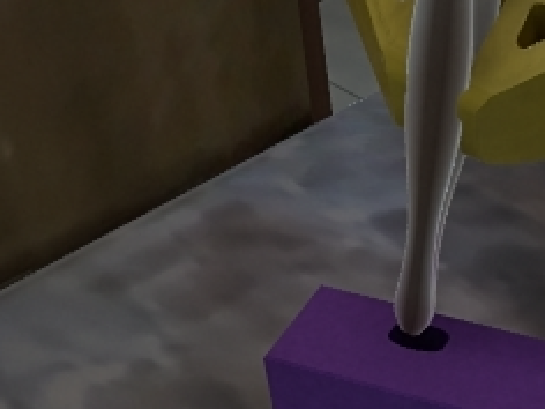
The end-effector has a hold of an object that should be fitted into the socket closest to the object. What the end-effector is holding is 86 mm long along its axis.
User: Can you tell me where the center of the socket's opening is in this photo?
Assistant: (418, 336)
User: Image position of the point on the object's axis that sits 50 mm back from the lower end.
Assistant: (451, 48)
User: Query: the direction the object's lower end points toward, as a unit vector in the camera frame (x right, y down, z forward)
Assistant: [-0.14, 0.65, 0.75]
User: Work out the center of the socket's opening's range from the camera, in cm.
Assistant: 21.9 cm
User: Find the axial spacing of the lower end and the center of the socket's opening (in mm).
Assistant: 2.8 mm
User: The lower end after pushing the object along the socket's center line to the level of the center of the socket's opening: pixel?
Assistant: (412, 342)
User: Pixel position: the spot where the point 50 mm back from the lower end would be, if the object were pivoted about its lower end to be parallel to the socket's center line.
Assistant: (383, 31)
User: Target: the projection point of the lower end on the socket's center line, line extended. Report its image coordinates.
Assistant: (417, 322)
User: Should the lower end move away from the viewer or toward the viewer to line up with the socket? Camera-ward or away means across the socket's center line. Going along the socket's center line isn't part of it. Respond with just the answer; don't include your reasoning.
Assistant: away
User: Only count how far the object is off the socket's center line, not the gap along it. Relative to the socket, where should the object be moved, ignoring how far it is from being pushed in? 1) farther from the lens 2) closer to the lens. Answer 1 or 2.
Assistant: 1
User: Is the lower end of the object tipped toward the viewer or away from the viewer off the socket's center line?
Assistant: away
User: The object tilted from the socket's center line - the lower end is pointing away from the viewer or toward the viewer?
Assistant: away
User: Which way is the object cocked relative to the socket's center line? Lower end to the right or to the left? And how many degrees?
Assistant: left, 10°
